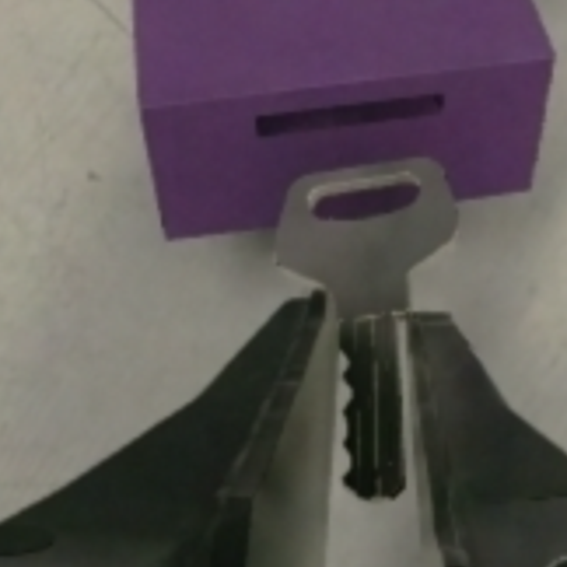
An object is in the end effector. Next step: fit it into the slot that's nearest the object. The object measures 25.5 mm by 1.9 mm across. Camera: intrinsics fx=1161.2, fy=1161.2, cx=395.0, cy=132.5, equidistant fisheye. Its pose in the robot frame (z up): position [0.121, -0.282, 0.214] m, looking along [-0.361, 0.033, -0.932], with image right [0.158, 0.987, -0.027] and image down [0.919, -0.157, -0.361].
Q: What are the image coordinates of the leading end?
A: (365, 169)

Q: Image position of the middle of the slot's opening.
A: (350, 115)

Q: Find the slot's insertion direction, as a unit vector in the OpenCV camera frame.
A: [-0.20, -0.73, 0.65]

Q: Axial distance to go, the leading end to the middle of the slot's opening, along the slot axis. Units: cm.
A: 1.24 cm

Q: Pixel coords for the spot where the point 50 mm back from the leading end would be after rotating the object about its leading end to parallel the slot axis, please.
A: (444, 494)

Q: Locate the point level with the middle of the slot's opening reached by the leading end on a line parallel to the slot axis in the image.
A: (349, 105)

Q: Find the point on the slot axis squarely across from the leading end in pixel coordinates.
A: (365, 178)

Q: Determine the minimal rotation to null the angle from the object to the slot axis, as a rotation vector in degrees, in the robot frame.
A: [-3, 2, 9]

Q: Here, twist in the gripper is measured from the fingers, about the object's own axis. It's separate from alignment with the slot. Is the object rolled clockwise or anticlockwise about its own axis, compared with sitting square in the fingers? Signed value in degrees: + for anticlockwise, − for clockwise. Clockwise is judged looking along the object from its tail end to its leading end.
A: 9.5

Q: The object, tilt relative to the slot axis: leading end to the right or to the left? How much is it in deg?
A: right, 9.2°

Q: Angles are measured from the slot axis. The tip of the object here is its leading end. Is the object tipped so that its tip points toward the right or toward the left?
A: Its tip points toward the right.

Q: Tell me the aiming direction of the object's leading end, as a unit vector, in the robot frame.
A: [-0.93, 0.10, -0.36]

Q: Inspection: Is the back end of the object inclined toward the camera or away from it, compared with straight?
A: The back end is inclined 2.2° toward the camera.

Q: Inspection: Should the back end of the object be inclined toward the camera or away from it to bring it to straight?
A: The back end should be inclined 2.2° away from the camera.

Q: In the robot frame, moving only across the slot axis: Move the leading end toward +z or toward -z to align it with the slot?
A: -z

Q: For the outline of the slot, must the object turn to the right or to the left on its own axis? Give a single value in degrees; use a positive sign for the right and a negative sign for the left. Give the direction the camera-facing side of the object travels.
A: 12.8

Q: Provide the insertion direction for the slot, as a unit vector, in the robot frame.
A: [-0.94, -0.06, -0.34]
